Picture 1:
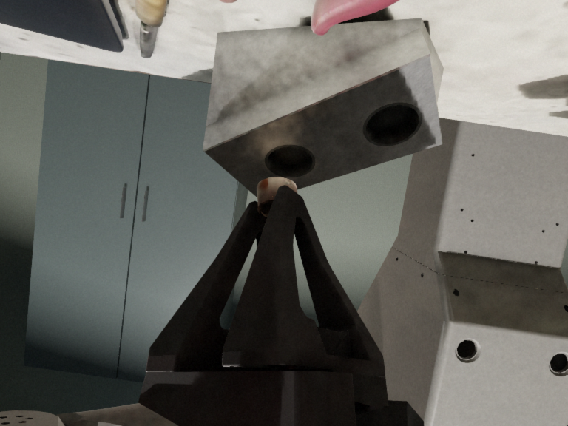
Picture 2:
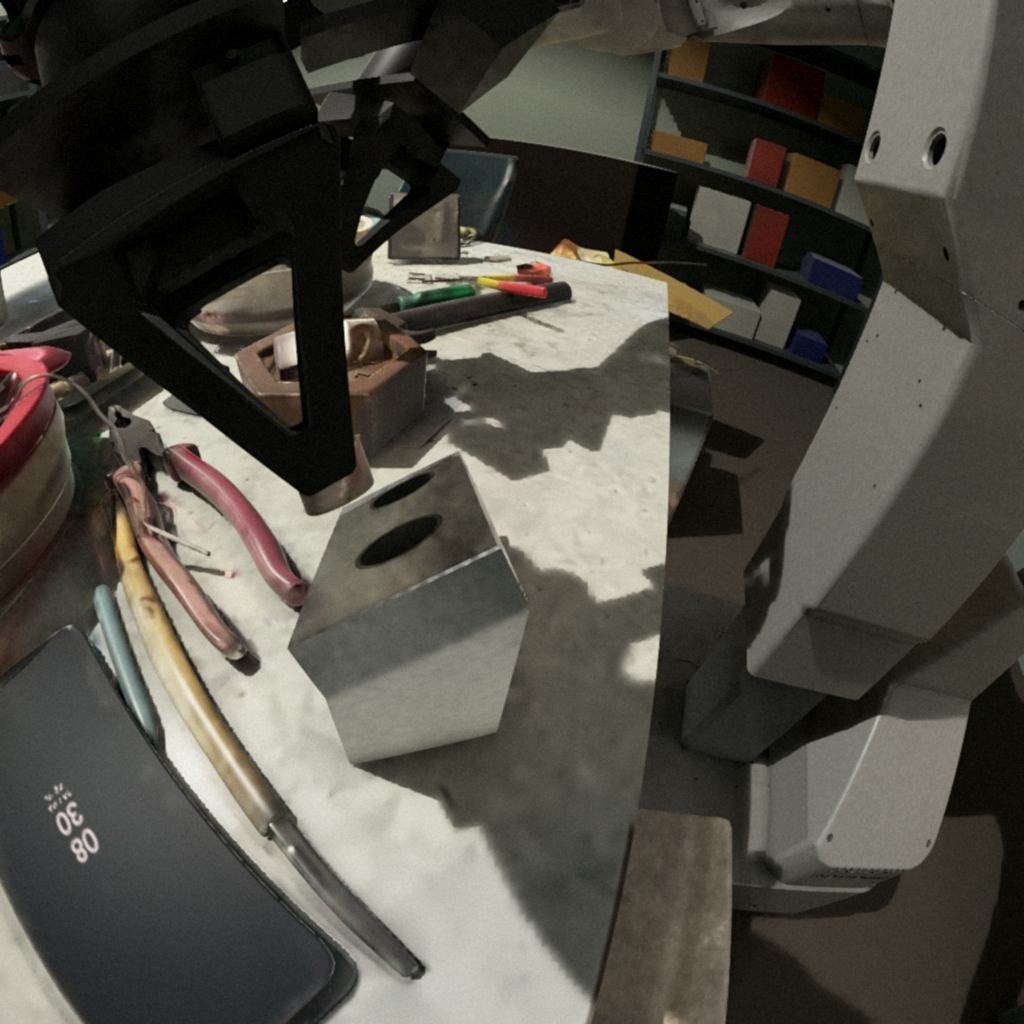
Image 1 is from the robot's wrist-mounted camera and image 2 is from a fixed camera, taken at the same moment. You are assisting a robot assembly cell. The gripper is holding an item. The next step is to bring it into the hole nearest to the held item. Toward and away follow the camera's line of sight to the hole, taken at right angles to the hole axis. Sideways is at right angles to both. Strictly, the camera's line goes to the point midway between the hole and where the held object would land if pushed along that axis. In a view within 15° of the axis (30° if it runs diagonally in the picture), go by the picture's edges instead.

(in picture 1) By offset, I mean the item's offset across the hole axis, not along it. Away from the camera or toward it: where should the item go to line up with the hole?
Away from it
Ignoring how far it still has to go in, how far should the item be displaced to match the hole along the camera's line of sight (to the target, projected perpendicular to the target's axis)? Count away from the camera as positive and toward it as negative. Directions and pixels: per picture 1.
+4.5 mm
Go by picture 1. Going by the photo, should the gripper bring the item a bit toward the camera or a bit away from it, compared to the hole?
A bit away from the camera, 4.5 mm.
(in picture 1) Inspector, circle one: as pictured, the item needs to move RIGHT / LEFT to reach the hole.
Right
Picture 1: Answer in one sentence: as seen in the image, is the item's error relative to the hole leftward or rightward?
Its error is leftward.
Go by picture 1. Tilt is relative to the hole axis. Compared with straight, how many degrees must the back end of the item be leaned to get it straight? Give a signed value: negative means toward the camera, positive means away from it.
-4°
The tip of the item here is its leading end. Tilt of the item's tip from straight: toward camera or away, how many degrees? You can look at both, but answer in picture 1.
Toward, 4°
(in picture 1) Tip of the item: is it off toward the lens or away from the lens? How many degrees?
Toward the lens, 4°
